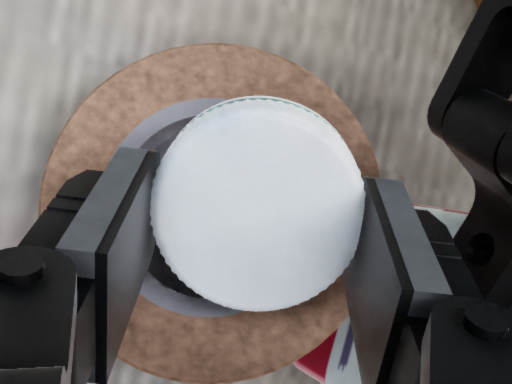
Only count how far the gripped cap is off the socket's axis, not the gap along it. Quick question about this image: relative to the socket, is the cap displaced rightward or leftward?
It's displaced rightward.

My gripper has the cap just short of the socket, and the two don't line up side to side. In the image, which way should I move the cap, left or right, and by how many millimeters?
Left, 10 mm

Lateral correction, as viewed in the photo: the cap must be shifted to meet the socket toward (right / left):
Left

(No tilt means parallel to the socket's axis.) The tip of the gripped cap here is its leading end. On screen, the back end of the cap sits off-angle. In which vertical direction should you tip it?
Up

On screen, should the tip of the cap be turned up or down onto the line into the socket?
down

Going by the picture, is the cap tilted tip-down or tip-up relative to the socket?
tip-up
